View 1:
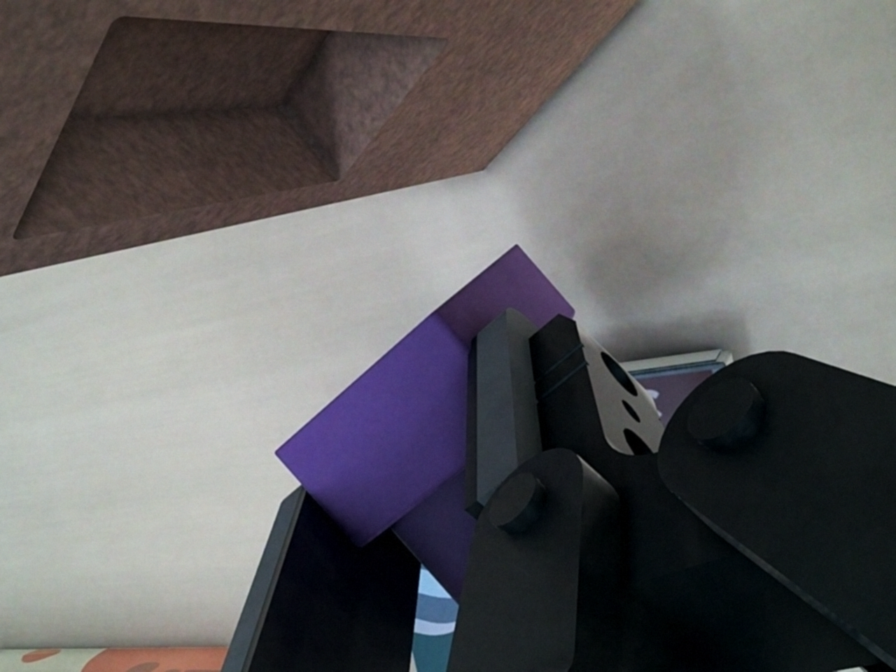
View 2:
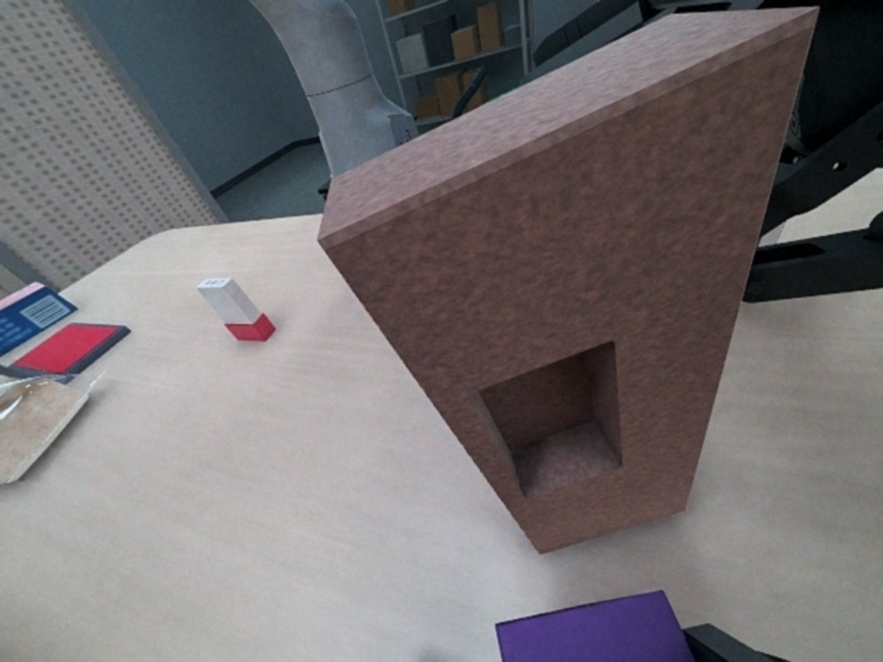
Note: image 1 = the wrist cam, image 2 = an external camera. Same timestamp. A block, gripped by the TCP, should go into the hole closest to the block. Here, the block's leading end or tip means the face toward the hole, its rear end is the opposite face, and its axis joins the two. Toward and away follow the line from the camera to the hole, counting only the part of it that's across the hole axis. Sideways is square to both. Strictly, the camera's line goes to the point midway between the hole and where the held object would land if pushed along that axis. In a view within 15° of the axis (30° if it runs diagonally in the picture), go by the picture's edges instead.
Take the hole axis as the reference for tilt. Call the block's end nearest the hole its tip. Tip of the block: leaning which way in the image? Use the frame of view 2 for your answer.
Right
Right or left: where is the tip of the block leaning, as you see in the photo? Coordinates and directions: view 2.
right
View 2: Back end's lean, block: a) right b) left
b
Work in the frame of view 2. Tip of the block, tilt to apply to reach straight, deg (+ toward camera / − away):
-8°
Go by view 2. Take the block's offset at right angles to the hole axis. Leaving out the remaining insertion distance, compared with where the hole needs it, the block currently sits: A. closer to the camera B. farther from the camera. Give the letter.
B
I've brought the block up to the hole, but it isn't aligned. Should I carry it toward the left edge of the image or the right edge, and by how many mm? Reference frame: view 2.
The right edge, 17 mm
